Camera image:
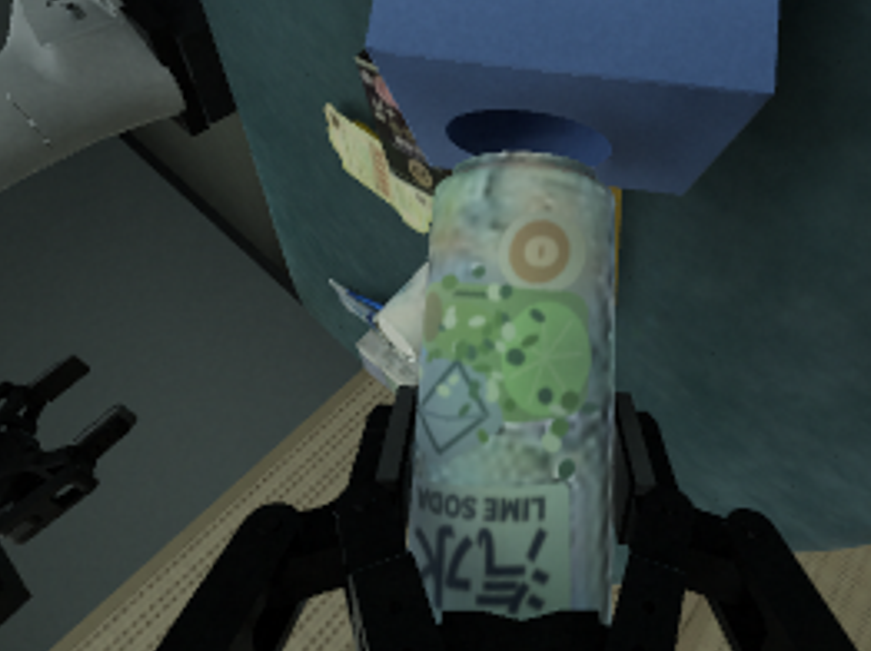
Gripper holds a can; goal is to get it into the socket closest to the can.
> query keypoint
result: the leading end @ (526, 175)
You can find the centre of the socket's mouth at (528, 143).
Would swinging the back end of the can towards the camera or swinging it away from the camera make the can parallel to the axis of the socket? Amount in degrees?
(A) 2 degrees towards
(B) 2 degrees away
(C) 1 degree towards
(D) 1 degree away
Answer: B
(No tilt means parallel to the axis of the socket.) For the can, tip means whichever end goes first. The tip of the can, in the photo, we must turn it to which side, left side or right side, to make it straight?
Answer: right
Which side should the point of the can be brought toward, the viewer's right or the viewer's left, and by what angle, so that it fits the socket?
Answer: The viewer's right, 4°
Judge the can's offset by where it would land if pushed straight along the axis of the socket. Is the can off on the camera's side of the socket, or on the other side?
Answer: the camera's side
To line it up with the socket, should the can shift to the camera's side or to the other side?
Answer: the other side
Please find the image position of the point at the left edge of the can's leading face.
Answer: (452, 171)
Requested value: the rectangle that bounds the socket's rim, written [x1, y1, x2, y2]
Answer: [445, 109, 611, 170]
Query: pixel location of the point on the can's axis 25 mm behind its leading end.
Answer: (522, 255)
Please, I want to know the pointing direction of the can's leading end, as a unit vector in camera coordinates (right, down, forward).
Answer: [0.03, -0.98, 0.21]
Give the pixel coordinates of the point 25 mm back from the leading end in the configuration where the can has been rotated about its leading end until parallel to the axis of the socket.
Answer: (516, 255)
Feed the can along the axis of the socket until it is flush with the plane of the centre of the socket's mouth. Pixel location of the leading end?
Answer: (532, 125)
